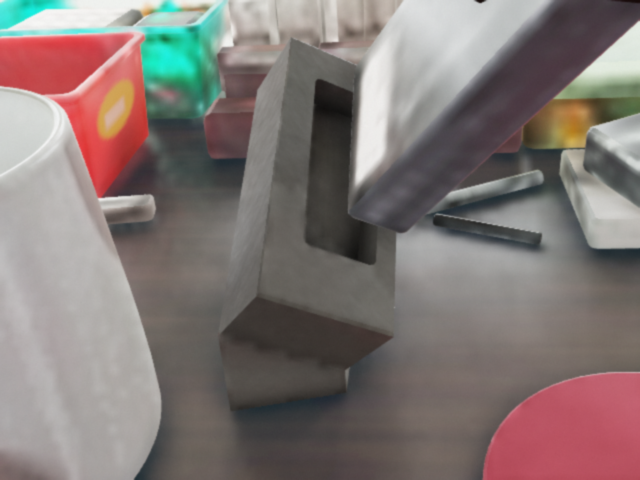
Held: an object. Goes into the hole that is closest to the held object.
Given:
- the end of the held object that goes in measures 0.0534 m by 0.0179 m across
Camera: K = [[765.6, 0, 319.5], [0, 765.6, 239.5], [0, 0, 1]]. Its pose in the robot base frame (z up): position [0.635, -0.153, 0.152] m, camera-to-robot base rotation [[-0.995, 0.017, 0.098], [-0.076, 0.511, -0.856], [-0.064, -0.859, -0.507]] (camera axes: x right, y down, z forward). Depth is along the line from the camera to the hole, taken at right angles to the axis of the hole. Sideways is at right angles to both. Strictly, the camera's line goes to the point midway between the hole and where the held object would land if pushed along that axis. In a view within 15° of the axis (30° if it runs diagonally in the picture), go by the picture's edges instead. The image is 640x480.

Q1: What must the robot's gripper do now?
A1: Move the object 3.2 mm left and 3.4 mm closer to the camera. Then slide it straight in.

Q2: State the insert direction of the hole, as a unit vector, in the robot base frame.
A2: [0.53, -0.40, -0.75]

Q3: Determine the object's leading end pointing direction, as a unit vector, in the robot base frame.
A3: [0.51, -0.40, -0.76]

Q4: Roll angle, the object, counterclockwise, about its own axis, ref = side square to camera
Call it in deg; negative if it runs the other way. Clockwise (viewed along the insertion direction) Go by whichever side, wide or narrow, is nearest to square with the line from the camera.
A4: +29

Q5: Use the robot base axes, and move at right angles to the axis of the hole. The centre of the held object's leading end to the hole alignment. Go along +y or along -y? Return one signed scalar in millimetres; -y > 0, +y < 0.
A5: -2.2

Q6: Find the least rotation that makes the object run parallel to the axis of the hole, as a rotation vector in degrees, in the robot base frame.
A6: [0, -1, 1]

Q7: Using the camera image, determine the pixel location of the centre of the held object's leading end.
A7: [375, 149]

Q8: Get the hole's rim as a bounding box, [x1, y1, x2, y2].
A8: [298, 77, 382, 267]

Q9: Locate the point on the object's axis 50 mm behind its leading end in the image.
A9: [482, 27]

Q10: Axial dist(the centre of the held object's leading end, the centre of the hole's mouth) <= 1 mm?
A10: no

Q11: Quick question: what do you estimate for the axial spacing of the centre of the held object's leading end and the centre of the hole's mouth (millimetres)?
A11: 10.1 mm

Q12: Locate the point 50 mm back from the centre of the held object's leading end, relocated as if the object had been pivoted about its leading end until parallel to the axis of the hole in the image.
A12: [486, 28]
